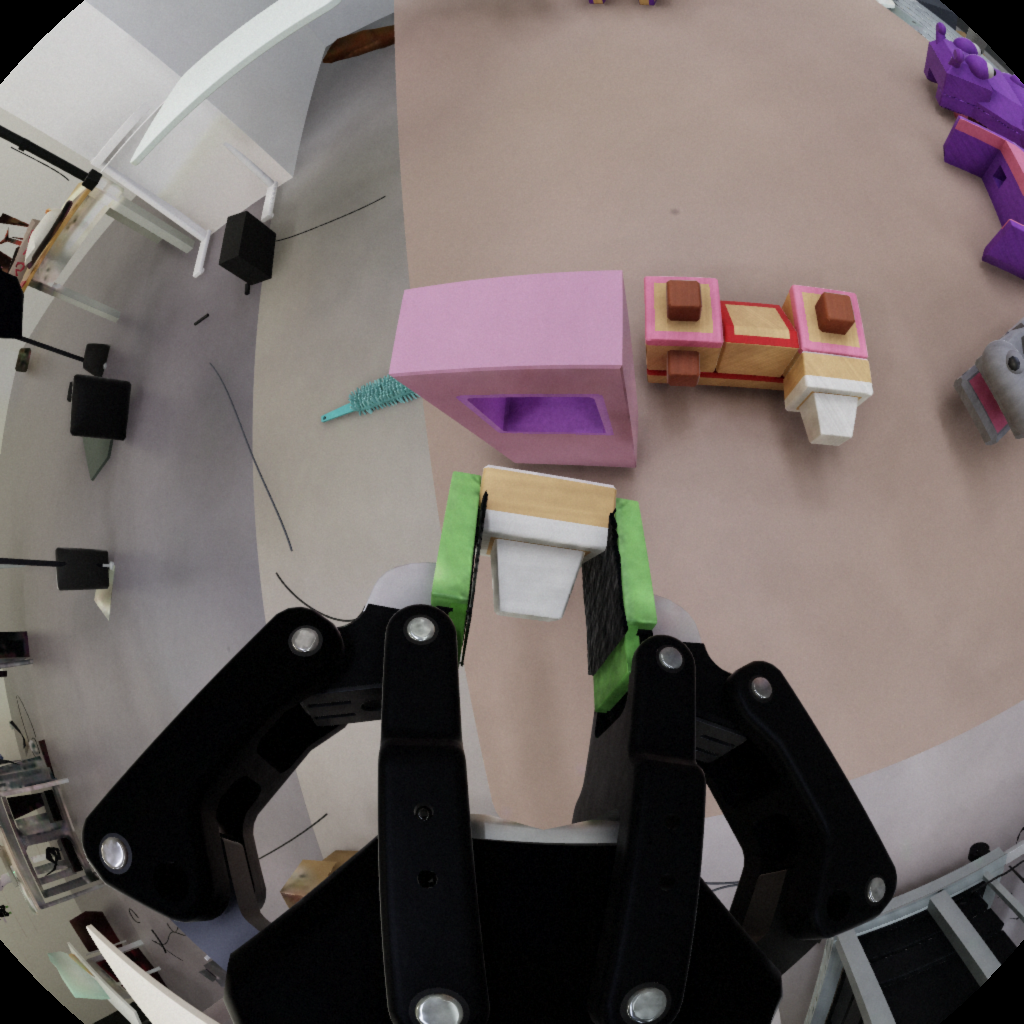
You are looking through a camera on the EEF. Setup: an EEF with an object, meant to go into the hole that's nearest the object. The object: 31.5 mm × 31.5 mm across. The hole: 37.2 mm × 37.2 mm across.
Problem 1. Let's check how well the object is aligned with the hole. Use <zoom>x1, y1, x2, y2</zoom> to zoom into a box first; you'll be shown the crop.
<zoom>300, 210, 830, 740</zoom>
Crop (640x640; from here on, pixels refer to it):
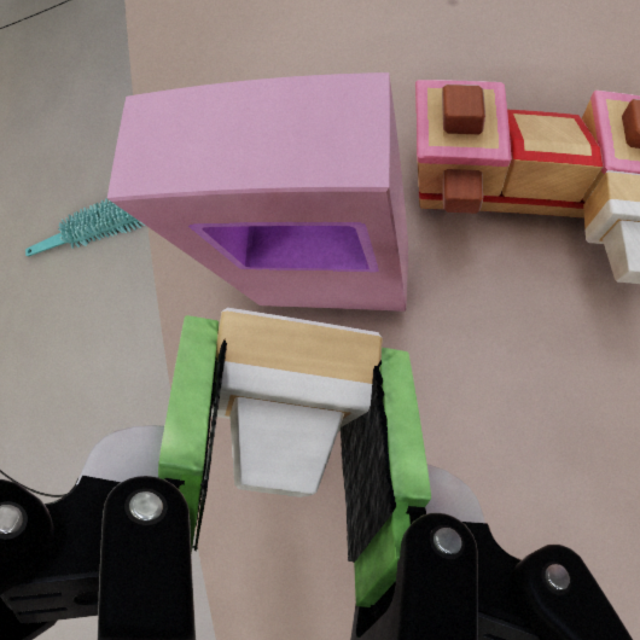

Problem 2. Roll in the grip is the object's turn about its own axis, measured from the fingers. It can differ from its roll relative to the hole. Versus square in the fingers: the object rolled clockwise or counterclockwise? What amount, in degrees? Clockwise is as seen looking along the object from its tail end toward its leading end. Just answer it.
Counterclockwise, 1°

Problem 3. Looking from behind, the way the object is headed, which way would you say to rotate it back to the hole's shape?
Counterclockwise.

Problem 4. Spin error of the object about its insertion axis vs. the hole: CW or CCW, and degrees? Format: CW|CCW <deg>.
CW 21

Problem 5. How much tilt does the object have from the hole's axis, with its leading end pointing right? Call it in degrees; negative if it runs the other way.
2

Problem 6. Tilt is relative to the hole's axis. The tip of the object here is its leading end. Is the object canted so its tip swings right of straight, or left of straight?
Right

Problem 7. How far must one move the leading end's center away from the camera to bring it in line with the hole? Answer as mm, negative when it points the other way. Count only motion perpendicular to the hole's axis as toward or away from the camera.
21.5

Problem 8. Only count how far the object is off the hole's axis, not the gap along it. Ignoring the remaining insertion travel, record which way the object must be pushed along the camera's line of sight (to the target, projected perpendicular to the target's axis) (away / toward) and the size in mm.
Away, 21.5 mm

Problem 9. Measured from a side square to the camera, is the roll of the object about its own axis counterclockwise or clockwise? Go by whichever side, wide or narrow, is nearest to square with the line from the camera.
Clockwise

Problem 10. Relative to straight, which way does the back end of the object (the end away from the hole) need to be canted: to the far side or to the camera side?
Far side

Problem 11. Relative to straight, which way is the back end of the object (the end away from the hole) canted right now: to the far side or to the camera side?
Camera side
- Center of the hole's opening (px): (292, 249)
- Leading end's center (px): (291, 342)
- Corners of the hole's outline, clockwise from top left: (199, 227), (354, 226), (369, 269), (246, 267)
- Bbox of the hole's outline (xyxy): [199, 226, 369, 269]
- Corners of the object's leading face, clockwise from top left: (222, 304), (384, 331), (344, 371), (216, 351)
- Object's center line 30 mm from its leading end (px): (274, 482)
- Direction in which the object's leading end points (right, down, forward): [0.13, -0.95, 0.27]
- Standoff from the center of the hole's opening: 27.2 mm
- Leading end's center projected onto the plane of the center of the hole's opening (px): (300, 223)
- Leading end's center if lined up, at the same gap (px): (284, 352)
